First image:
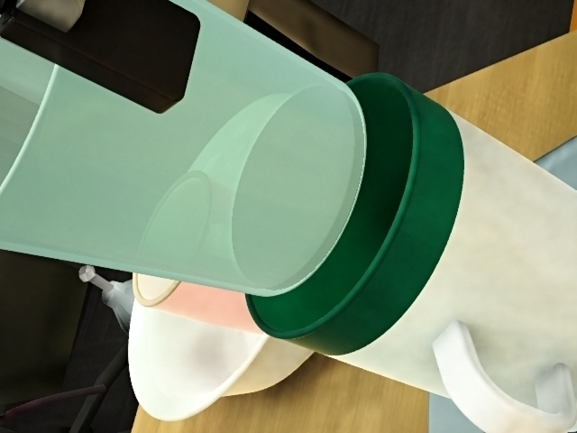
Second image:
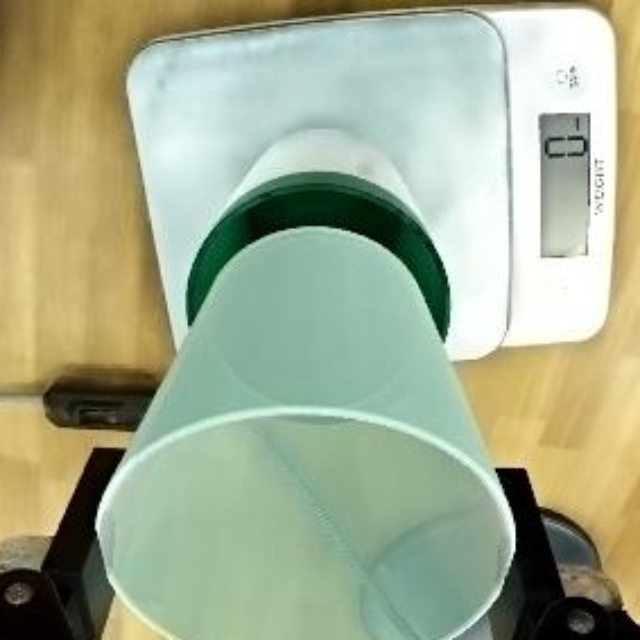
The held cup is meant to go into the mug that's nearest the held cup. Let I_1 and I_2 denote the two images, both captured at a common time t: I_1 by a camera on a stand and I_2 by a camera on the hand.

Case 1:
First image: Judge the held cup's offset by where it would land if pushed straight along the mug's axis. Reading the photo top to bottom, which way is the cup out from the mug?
Toward the top
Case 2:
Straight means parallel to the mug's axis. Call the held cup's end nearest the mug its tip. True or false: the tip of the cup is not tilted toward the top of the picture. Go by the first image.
False
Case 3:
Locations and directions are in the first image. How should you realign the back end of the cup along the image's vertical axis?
Tilt it up
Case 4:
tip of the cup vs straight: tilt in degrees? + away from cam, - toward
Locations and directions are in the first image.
+4°
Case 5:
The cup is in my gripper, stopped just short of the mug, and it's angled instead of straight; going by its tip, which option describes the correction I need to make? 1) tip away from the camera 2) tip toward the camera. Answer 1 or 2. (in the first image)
2
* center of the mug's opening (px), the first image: (323, 202)
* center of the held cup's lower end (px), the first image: (298, 187)
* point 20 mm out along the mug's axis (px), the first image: (259, 172)
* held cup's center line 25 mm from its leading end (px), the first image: (216, 157)
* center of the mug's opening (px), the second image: (317, 314)
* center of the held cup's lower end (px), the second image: (315, 323)
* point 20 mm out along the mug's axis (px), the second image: (315, 348)
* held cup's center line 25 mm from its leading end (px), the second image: (313, 380)
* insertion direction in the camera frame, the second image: [0.14, -0.43, 0.89]
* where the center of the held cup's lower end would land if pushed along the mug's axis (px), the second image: (316, 310)
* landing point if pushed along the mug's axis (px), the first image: (322, 199)
